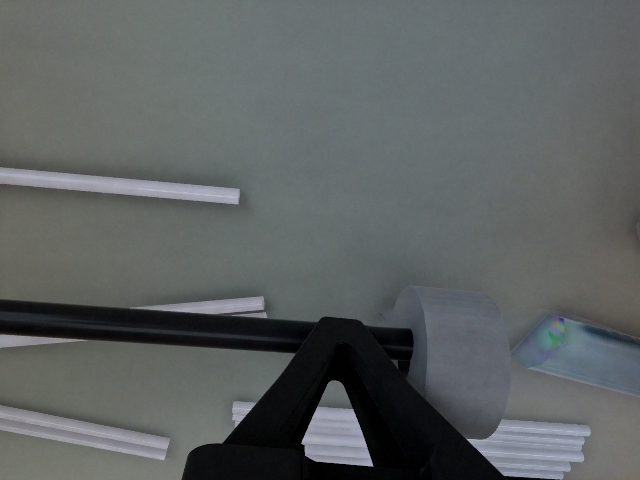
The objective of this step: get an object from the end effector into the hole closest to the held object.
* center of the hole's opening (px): (403, 357)
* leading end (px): (408, 344)
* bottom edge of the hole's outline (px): (402, 380)
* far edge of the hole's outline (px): (397, 356)
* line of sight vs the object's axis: 73°
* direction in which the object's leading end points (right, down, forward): [0.99, 0.09, 0.10]

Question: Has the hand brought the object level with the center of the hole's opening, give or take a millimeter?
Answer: yes
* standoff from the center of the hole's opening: 0.3 mm
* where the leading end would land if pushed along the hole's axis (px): (409, 344)

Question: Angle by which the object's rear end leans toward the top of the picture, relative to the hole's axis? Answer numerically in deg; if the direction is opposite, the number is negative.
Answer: -1

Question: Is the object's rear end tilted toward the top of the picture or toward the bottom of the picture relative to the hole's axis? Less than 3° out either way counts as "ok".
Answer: ok

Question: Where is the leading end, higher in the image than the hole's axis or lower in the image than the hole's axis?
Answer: higher

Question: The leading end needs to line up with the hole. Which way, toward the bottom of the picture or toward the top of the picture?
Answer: down

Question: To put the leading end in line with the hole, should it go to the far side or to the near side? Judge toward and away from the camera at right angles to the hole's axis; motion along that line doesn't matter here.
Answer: far side

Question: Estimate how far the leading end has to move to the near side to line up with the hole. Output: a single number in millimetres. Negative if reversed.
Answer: -6.2

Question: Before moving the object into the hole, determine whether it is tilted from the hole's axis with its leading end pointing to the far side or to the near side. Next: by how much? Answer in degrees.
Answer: 0°
